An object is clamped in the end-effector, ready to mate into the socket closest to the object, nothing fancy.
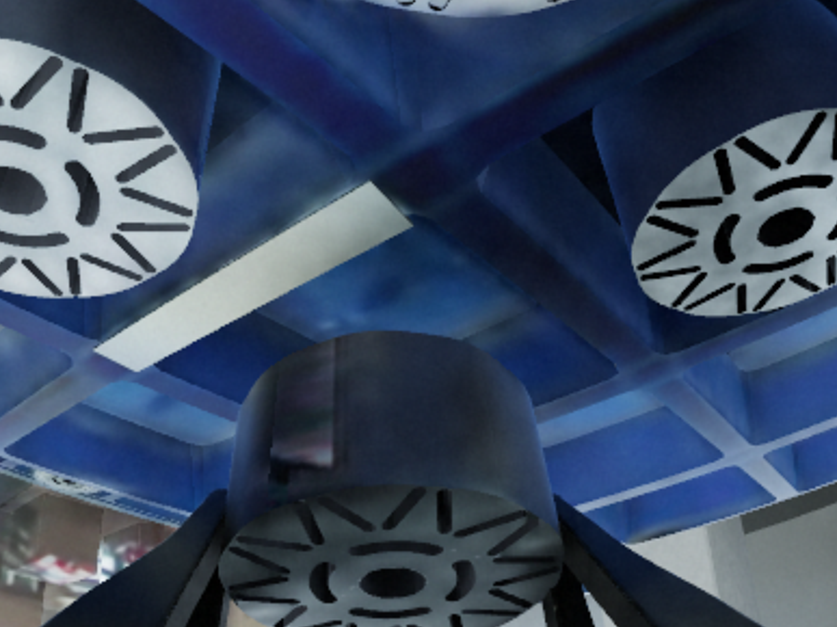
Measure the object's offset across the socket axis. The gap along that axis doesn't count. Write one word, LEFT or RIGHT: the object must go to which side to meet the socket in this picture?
RIGHT
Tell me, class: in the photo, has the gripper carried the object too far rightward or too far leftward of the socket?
It has carried it too far leftward.
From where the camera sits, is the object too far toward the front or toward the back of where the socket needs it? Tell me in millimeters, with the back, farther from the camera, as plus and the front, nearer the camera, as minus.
-19.6 mm
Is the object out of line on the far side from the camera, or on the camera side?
On the camera side, 19.6 mm.
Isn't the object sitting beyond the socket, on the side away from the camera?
No
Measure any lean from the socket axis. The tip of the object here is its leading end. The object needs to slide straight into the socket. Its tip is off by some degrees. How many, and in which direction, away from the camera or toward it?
17.0 degrees, away from the camera.
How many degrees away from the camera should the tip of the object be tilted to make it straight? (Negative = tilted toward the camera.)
-17.0°
